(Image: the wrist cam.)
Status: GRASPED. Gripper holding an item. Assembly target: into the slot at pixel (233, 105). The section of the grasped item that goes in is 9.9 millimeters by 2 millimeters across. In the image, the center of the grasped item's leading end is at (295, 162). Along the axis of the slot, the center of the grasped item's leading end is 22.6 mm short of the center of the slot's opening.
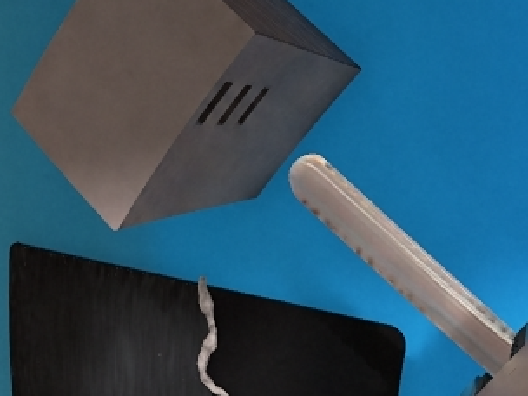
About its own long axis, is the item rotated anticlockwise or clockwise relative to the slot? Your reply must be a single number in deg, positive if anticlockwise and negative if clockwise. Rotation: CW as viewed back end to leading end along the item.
1
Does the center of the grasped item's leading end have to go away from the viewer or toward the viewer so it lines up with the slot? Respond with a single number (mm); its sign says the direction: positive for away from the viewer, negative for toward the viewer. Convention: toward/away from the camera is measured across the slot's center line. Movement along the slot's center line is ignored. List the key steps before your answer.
Leading end at (295, 162), slot at (233, 105)
Gap along the axis ≈ 22.6 mm
Pushed straight in, it lands at (225, 94)
Its miss has a component of 12.9 px toward the viewer
Scale that way ≈ 1.7 px/mm
Offset = 12.9 / 1.7 = 7.6 mm
Final answer: 7.6
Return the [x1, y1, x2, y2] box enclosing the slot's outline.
[215, 84, 252, 125]
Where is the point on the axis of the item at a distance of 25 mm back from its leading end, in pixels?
(380, 241)
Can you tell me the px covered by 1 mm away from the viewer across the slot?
1.6
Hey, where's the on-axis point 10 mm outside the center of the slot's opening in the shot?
(262, 133)
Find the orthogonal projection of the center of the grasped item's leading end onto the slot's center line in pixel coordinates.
(300, 169)
